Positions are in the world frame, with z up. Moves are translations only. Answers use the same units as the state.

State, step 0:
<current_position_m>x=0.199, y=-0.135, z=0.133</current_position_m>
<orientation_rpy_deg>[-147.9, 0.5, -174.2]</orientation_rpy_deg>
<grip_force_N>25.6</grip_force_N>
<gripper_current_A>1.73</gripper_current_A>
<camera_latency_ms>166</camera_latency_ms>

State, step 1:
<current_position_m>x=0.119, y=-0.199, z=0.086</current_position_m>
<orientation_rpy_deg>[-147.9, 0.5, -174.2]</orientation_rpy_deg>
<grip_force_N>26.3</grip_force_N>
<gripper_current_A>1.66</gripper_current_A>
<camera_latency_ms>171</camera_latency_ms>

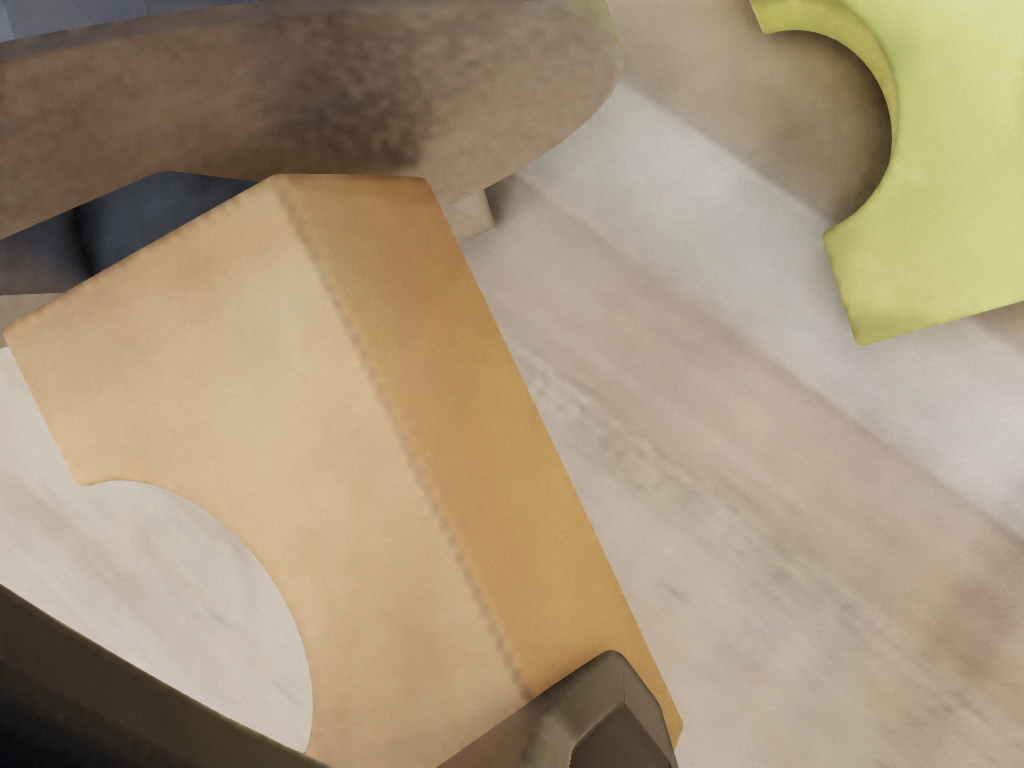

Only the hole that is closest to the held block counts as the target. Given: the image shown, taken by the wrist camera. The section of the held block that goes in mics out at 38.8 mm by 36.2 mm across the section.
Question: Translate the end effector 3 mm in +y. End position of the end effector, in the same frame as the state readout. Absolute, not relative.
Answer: x=0.119, y=-0.196, z=0.086
